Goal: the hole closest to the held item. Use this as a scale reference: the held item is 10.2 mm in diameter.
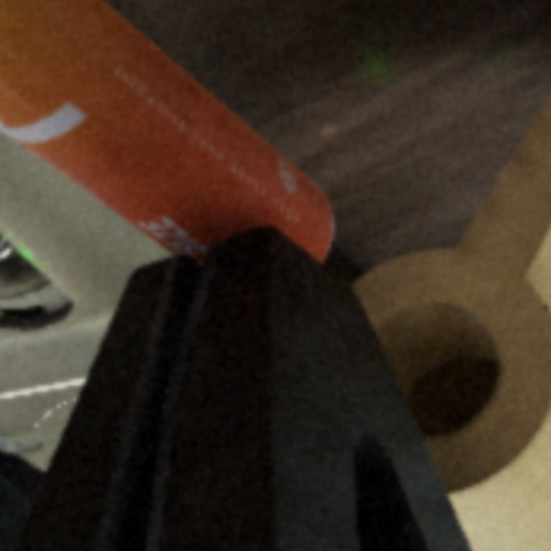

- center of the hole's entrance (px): [429, 368]
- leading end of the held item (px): [285, 248]
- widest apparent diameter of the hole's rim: 143 px
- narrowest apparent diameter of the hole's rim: 130 px
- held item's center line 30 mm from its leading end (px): [34, 51]
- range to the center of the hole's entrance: 15.0 cm
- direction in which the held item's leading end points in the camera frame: [0.51, 0.47, 0.72]
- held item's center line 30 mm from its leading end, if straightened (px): [120, 38]
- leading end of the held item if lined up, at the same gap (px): [332, 233]
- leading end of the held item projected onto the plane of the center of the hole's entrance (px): [388, 380]

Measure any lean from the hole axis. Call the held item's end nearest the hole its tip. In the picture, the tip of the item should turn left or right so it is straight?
left

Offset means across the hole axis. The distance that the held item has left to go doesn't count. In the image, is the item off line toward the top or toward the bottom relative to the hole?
Toward the bottom

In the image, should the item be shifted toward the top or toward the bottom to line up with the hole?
Toward the top
